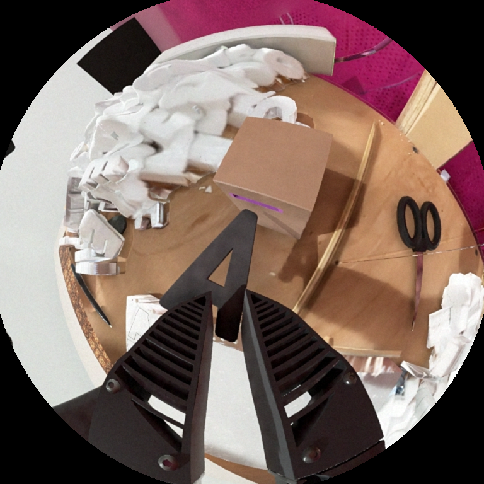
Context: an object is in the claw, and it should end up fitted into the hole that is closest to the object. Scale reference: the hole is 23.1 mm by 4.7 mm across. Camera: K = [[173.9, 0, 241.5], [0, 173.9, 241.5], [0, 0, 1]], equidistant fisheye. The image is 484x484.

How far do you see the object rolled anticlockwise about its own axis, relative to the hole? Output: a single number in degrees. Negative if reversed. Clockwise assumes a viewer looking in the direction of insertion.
-15
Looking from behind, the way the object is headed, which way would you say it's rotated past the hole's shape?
Clockwise.
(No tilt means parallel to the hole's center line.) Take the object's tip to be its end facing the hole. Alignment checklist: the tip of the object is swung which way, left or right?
right
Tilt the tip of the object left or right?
Left
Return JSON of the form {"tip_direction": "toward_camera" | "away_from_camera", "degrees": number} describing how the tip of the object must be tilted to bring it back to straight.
{"tip_direction": "toward_camera", "degrees": 14}
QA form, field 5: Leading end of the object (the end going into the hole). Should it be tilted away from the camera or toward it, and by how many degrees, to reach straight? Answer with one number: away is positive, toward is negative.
-14°
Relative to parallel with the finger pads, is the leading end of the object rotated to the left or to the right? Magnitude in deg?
26° right
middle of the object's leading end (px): [251, 212]
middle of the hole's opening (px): [255, 202]
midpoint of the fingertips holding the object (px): [227, 316]
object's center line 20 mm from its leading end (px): [232, 248]
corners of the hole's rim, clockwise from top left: [231, 193], [278, 208], [278, 211], [234, 197]
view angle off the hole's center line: 75°
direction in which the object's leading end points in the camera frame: [0.43, -0.87, 0.26]
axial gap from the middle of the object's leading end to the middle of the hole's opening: 4 mm
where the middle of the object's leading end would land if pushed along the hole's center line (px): [254, 204]
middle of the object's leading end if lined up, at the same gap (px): [251, 210]
